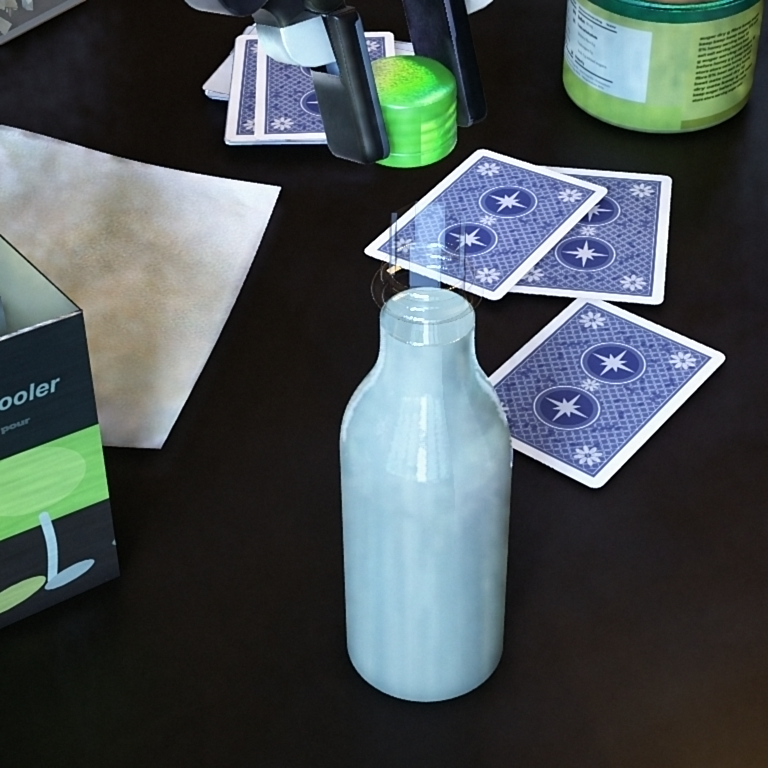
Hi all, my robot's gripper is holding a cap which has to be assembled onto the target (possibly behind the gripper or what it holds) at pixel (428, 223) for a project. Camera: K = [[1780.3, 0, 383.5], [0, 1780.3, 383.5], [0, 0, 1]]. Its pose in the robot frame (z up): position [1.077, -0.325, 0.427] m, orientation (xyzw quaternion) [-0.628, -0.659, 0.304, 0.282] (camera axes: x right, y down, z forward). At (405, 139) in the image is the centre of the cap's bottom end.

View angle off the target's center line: 54°
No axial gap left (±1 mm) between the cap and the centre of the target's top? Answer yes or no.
No
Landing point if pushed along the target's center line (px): (405, 201)
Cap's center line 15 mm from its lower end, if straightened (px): (405, 88)
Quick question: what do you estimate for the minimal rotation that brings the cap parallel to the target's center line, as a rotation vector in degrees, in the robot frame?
[0, 1, 0]
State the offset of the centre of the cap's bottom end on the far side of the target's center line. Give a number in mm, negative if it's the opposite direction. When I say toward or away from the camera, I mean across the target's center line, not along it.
+9.6
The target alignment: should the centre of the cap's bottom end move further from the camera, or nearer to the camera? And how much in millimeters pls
Nearer, 9.6 mm
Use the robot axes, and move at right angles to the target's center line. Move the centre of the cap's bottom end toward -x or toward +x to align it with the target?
+x
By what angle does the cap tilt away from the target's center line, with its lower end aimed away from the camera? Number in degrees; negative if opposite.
-1
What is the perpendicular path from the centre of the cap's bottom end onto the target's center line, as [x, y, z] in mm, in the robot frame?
[9.4, 6.1, 0.0]
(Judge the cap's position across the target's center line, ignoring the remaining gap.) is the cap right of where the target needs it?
no
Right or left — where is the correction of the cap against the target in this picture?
Right
